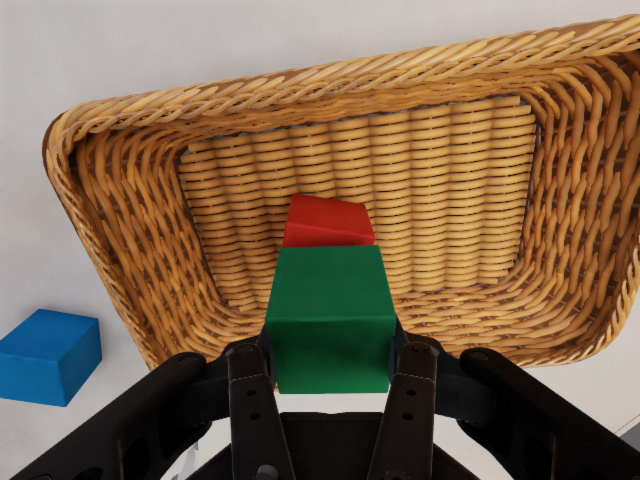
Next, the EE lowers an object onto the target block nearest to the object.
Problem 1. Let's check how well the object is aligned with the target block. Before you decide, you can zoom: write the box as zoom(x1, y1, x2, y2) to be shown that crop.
zoom(220, 190, 460, 430)
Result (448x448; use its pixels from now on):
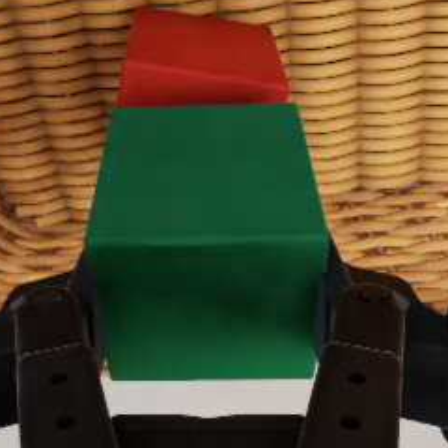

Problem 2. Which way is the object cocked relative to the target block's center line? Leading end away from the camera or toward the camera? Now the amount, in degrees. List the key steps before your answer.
Leading end at [206, 172]
30 mm back along its center line: [207, 251]
If it were straight, that would be at [209, 241]
The difference has a component of 9.5 px away from the camera
At about 3.14 px/mm, that's 9.5 / 3.14 = 3.0 mm
Its back end leans asin(3.0 / 30) = 6° that way, so its leading end points toward the camera
=> toward, 6°

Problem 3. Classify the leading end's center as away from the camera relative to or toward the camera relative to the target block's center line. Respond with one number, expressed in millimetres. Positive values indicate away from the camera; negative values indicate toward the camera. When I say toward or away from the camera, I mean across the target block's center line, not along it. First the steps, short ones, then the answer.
Leading end at [206, 172], target block at [193, 146]
Gap along the axis ≈ 11.0 mm
Pushed straight on, it lands at [205, 152]
Its miss has a component of 6.6 px away from the camera
Scale that way ≈ 2.78 px/mm
Offset = 6.6 / 2.78 = 2.4 mm
=> +2.4

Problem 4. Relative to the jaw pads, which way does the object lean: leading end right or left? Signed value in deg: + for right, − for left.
0

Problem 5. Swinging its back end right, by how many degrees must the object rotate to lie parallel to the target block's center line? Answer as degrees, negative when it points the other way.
+1

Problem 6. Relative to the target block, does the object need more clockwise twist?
Yes.

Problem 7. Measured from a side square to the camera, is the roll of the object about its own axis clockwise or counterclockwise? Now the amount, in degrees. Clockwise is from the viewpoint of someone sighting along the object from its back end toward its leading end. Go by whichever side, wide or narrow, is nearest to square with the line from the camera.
counterclockwise, 1°
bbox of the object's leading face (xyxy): [111, 100, 297, 234]
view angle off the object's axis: 40°
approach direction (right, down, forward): [0.00, -0.45, 0.89]
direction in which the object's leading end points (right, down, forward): [0.02, -0.54, 0.84]
